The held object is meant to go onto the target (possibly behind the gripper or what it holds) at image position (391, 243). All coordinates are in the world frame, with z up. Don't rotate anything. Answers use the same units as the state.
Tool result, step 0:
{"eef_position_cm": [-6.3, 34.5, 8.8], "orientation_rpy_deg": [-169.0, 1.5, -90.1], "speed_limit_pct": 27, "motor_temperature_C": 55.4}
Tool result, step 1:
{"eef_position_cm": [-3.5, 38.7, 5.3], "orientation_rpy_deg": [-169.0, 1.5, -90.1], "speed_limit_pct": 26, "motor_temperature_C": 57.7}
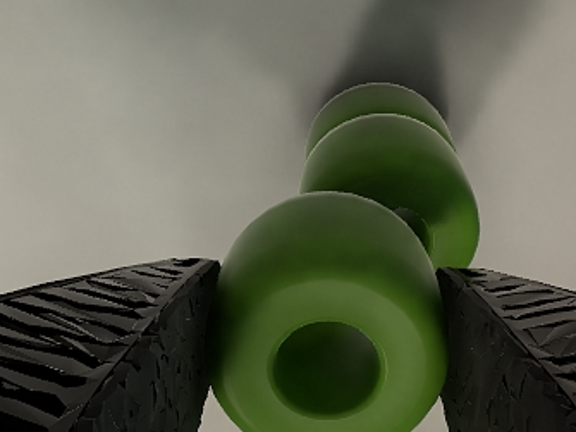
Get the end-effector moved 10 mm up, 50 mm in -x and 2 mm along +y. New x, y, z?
[-8.5, 38.9, 6.3]

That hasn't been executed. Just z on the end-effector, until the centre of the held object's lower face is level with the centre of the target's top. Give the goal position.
[-3.5, 38.7, 4.2]
